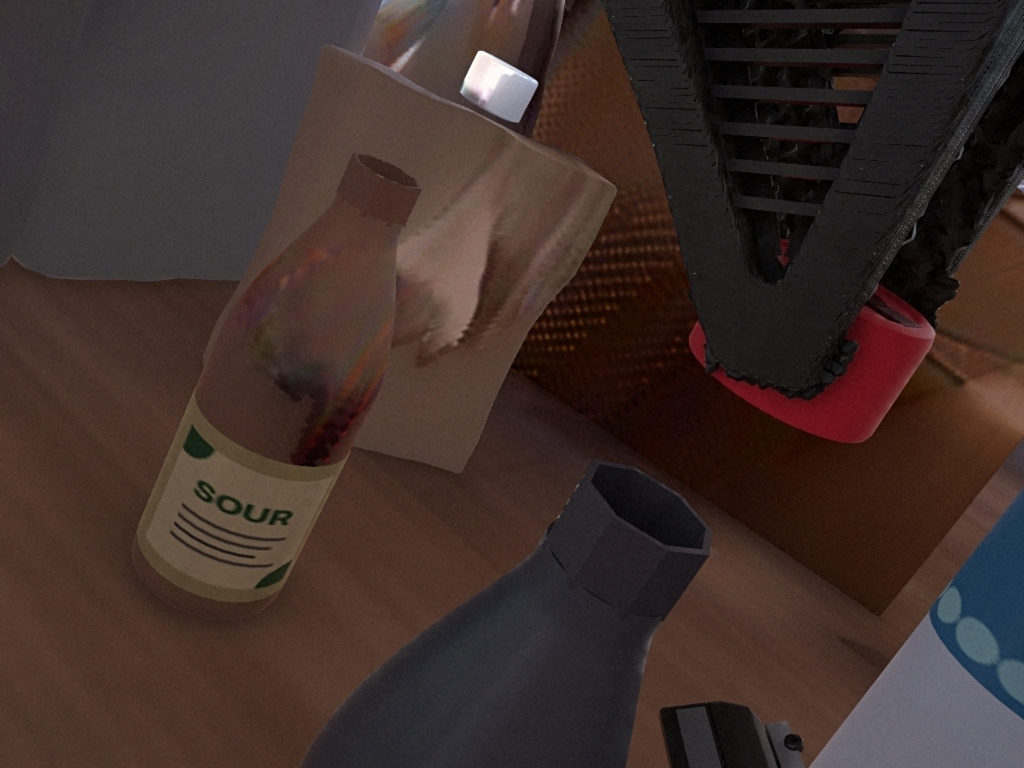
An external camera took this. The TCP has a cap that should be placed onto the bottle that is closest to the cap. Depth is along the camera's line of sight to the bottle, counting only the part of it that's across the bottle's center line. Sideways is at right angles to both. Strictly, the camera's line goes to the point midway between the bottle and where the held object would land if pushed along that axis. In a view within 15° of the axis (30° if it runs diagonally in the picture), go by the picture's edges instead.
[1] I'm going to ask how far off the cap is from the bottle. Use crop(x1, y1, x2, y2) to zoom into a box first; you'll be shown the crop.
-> crop(470, 310, 870, 710)
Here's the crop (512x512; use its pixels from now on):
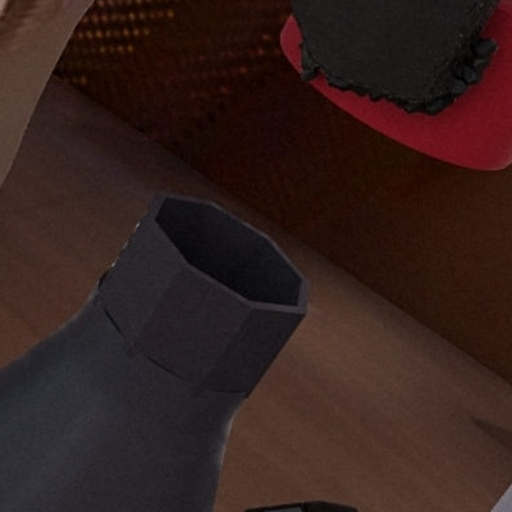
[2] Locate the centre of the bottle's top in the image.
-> (229, 249)
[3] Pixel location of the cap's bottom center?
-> (393, 95)
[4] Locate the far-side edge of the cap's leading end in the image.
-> (410, 65)
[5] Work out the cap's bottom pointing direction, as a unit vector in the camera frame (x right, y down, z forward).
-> [-0.39, 0.83, 0.41]
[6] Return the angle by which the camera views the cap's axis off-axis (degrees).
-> 73°
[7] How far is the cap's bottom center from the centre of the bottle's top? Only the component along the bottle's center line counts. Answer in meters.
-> 0.0307 m
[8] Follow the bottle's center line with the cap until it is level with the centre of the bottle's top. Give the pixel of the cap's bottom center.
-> (266, 284)
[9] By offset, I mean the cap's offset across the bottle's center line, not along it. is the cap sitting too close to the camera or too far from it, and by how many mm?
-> too close to the camera, 2.8 mm
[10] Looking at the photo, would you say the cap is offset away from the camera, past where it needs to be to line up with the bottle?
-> No
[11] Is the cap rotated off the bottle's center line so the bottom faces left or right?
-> Right
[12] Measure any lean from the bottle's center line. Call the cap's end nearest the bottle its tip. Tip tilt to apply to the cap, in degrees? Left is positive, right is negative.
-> +2°
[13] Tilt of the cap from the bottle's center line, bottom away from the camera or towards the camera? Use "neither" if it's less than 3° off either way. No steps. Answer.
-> Away
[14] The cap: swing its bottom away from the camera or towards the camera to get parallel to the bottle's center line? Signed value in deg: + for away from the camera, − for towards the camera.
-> -4
